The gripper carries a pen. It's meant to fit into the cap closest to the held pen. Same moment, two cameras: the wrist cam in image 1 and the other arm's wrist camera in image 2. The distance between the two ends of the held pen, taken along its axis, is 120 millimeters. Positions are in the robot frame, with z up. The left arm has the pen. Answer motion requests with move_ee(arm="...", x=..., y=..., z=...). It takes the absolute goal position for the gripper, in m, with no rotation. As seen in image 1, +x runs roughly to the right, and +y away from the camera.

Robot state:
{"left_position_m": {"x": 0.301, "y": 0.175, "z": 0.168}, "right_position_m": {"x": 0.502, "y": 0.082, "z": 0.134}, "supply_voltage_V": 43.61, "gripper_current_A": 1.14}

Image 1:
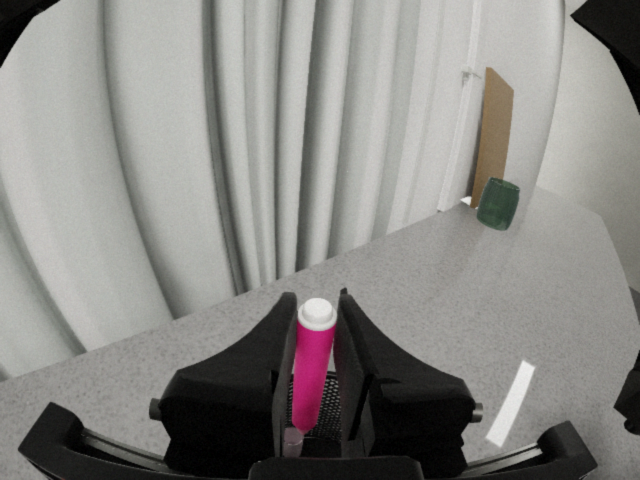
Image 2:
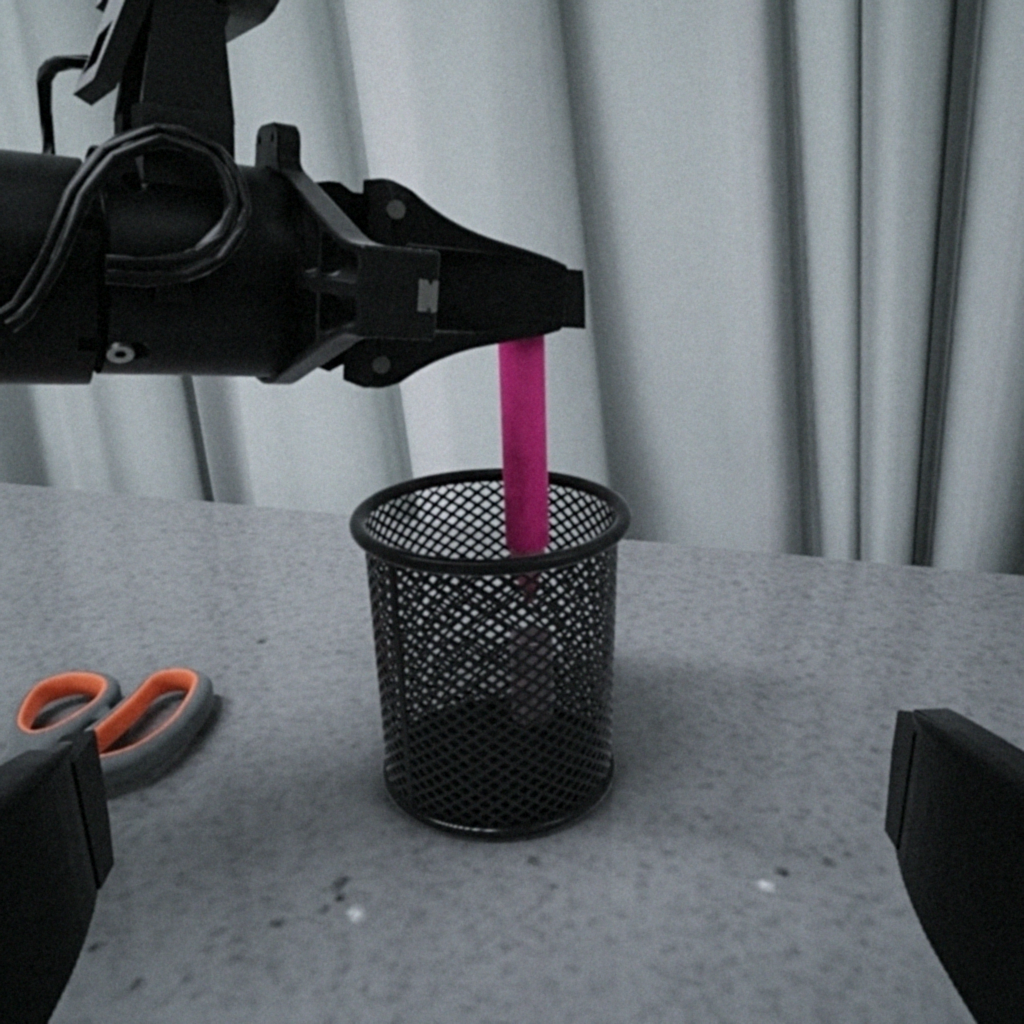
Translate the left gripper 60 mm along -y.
move_ee(arm="left", x=0.301, y=0.115, z=0.168)
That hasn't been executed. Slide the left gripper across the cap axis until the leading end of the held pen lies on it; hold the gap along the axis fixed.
move_ee(arm="left", x=0.294, y=0.179, z=0.168)
